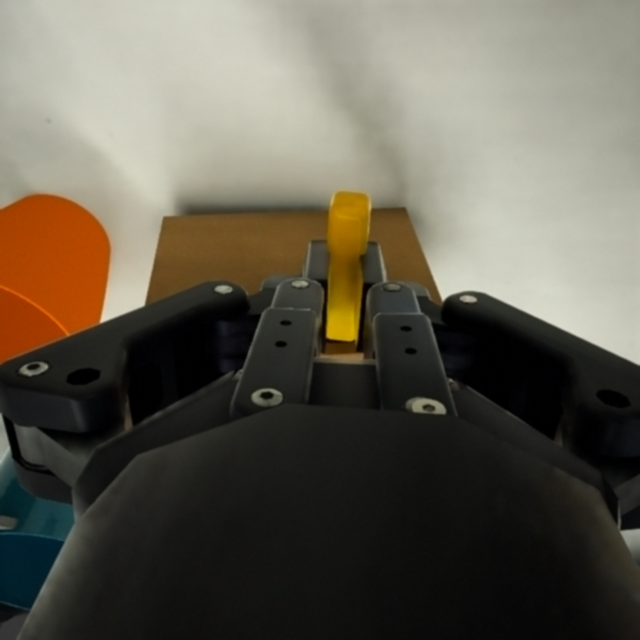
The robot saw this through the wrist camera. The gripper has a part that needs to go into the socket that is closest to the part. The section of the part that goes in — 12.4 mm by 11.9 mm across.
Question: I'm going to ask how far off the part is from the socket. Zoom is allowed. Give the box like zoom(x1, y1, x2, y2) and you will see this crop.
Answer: zoom(250, 200, 440, 390)
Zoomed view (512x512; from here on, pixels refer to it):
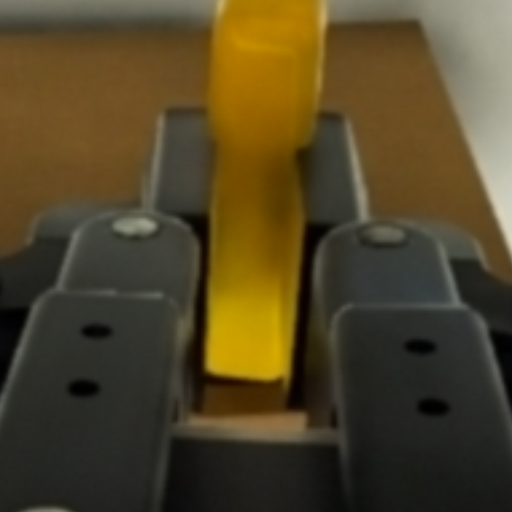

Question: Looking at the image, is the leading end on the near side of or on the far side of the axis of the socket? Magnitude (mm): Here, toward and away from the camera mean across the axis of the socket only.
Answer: near side, 2.9 mm

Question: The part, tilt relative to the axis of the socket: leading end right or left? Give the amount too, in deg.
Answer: left, 1 degree

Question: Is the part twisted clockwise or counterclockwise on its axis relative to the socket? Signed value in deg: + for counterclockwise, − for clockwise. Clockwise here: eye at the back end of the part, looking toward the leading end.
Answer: -13

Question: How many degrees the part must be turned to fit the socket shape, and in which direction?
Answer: 13° counterclockwise

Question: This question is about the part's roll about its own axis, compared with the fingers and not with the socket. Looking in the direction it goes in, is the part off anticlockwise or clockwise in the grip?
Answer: clockwise

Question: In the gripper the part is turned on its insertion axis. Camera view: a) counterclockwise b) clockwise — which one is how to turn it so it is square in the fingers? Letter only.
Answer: a

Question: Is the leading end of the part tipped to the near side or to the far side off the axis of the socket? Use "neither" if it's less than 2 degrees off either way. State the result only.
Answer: neither

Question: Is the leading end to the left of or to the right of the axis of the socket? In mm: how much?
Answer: right, 0.5 mm
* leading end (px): [246, 355]
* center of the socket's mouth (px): [242, 348]
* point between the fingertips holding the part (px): [255, 184]
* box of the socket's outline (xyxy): [186, 312, 300, 386]
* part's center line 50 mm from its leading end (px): [268, 23]
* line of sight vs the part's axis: 46 degrees
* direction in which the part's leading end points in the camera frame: [-0.02, 0.73, 0.68]
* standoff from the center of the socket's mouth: 1.5 mm
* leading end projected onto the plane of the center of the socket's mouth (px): [245, 364]
